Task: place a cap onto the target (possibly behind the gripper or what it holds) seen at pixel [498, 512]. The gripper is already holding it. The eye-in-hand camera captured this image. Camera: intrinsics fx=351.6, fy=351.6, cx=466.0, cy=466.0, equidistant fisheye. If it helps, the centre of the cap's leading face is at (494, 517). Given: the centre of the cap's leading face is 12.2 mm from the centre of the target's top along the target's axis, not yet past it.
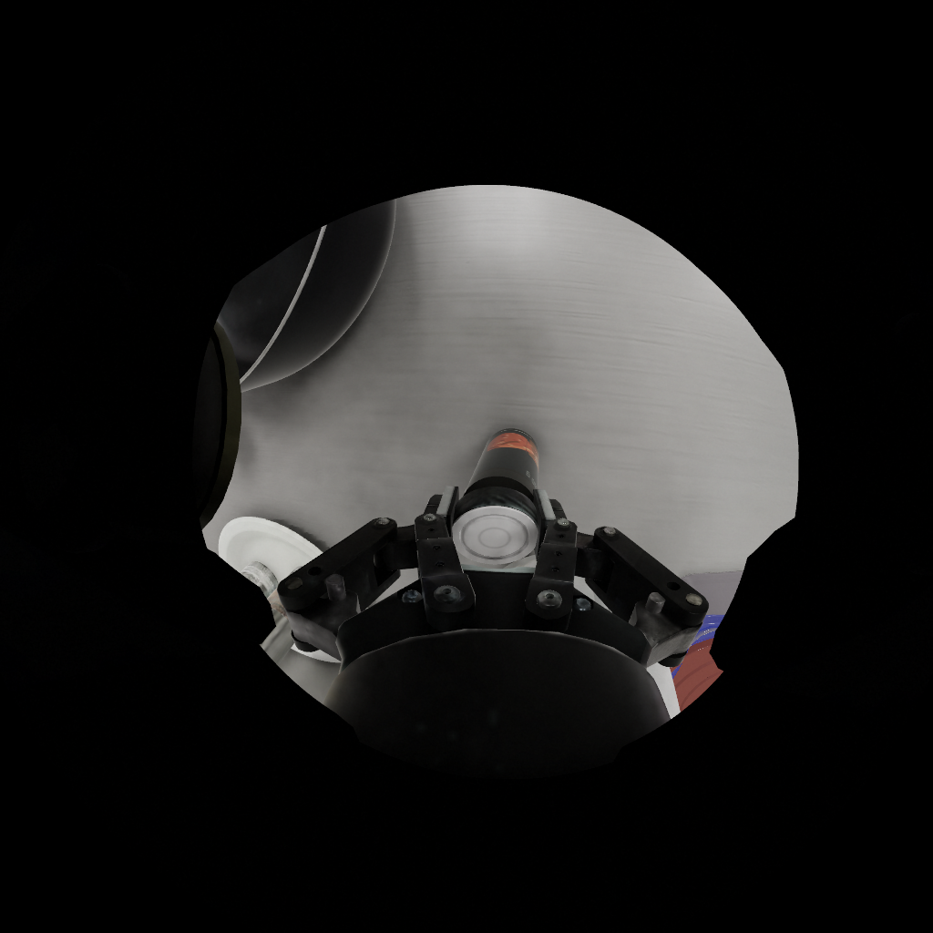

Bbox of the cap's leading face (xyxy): [453, 486, 536, 544]
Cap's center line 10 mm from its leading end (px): (494, 533)
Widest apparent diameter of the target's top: 78 px
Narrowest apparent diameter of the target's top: 68 px
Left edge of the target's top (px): (460, 503)
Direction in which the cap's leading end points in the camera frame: [0.07, -0.62, 0.78]
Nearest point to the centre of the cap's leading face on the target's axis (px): (495, 524)
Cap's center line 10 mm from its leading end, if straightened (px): (492, 529)

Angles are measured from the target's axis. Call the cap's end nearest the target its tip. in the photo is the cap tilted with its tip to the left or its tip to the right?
left

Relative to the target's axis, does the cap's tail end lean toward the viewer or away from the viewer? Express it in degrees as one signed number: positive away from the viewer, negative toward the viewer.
14.9

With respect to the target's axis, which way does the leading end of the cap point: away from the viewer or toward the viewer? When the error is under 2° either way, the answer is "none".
Toward

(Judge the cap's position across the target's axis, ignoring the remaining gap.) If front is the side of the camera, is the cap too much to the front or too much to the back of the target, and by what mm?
Too much to the front, 3.4 mm.

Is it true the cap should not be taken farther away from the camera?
No
